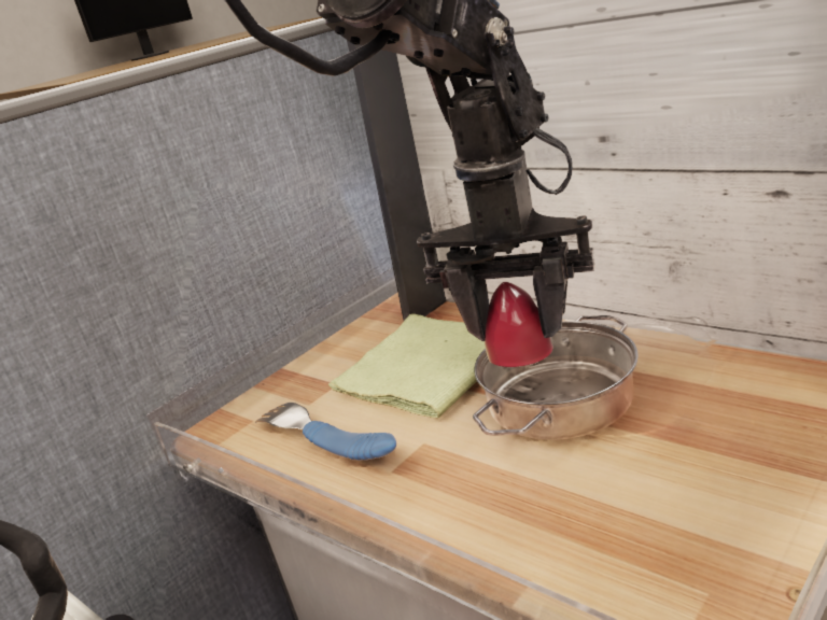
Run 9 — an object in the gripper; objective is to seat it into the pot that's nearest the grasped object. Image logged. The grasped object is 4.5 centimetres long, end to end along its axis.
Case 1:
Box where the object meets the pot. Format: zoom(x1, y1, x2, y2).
zoom(370, 160, 730, 520)
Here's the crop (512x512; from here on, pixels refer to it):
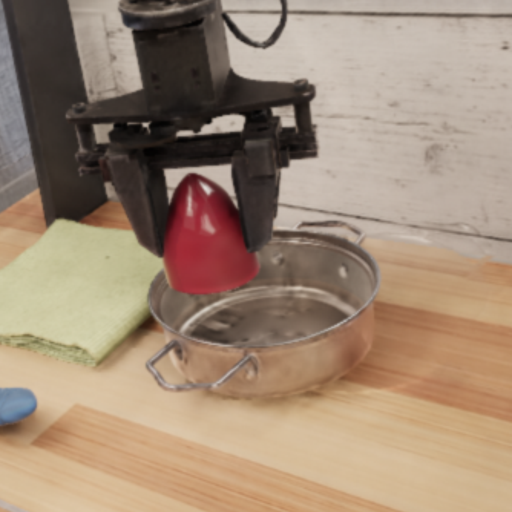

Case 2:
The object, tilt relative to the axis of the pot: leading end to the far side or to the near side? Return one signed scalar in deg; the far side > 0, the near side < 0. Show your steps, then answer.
If it were straight, the object would be seen about 61° from end-on
It's seen about 65° from end-on
Its top leans 65 - 61 = 4° to the far side, so its leading end points to the near side
So: -4

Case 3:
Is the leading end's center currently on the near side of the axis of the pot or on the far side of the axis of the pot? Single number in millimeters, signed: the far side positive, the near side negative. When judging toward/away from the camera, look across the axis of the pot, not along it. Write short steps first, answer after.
Leading end at (212, 273), pot at (260, 283)
Gap along the axis ≈ 2.4 mm
Pushed straight in, it lands at (213, 278)
Its miss has a component of 11.3 px to the far side
Scale that way ≈ 1.15 px/mm
Offset = 11.3 / 1.15 = 9.8 mm
So: 9.8

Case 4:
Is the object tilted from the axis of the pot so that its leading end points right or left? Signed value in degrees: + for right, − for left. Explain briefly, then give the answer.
Leading end at (212, 273)
30 mm back along its center line: (203, 210)
If it were straight, that would be at (202, 212)
The difference has a component of 0.8 px right
At about 2.39 px/mm, that's 0.8 / 2.39 = 0.3 mm
Its top leans asin(0.3 / 30) = 1° that way, so its leading end points left
So: -1

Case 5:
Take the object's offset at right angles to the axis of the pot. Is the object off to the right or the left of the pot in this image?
The left

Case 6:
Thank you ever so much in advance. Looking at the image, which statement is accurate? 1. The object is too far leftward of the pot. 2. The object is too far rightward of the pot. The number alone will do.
1
